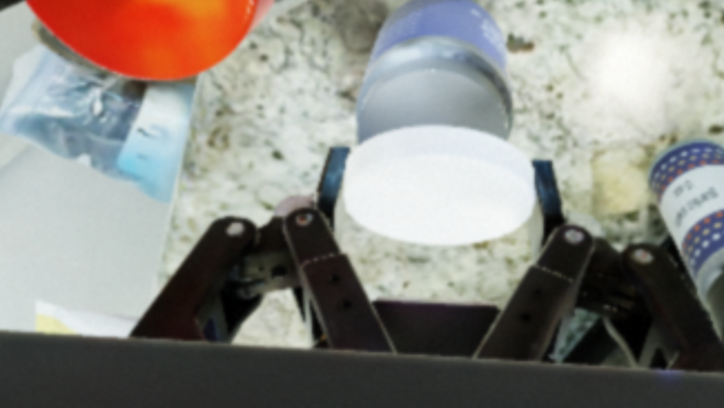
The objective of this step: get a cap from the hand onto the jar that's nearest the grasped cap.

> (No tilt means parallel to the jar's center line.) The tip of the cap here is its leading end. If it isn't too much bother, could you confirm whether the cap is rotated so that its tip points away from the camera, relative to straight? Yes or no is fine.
No
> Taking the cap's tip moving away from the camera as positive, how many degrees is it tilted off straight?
-25°
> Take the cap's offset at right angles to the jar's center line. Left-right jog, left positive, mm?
3 mm
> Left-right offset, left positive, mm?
-3 mm
